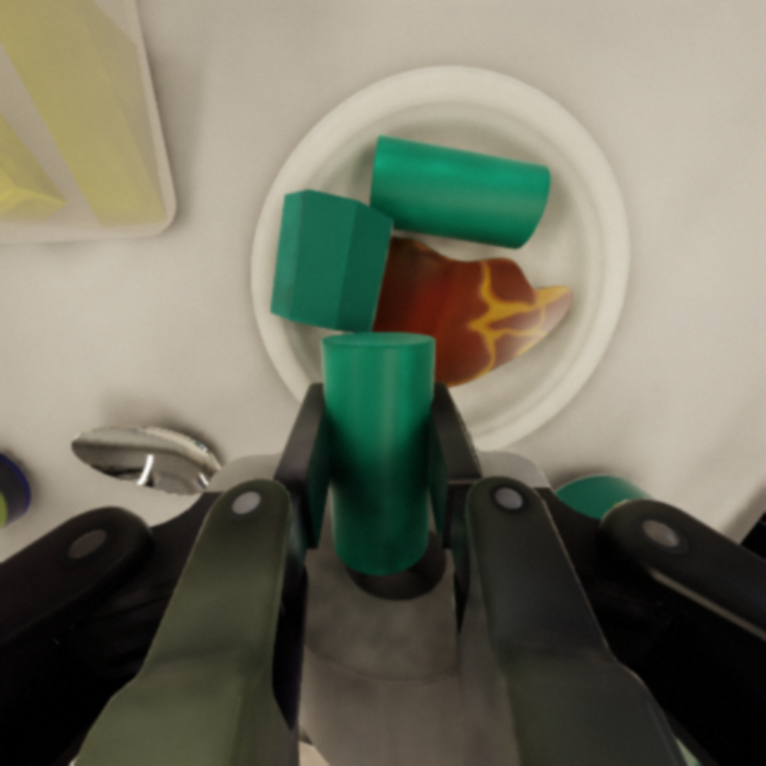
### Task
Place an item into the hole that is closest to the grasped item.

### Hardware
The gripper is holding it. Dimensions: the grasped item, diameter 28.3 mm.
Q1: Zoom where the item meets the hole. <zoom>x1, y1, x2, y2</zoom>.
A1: <zoom>150, 240, 560, 650</zoom>
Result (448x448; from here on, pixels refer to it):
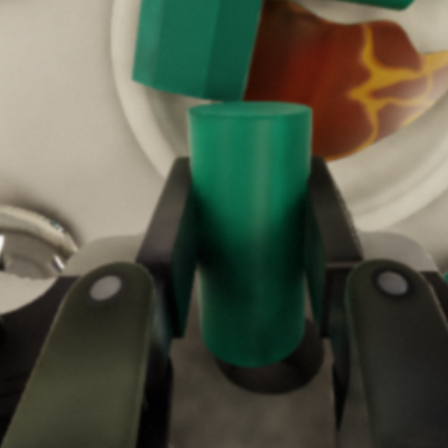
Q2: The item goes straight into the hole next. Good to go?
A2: Not yet. Move the item 4.5 mm to the right and 1.8 mm further from the camera. Then push it straight in.
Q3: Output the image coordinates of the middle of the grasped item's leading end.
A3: x=252, y=323
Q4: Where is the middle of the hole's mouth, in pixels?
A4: x=268, y=342
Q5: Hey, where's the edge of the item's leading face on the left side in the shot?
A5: x=201, y=323
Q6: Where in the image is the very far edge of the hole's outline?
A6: x=267, y=304
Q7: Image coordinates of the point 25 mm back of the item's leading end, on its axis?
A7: x=251, y=242
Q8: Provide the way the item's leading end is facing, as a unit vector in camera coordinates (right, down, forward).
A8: [0.01, 0.96, 0.27]
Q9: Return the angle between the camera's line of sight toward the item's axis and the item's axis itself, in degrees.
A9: 48
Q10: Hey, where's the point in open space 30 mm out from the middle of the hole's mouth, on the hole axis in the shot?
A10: x=269, y=249
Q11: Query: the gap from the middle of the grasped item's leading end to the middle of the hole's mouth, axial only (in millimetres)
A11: 8.0
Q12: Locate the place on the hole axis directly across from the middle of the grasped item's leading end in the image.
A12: x=268, y=319
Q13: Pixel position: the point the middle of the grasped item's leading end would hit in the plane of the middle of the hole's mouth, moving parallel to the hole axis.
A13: x=252, y=347
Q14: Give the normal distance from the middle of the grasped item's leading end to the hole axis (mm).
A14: 4.9
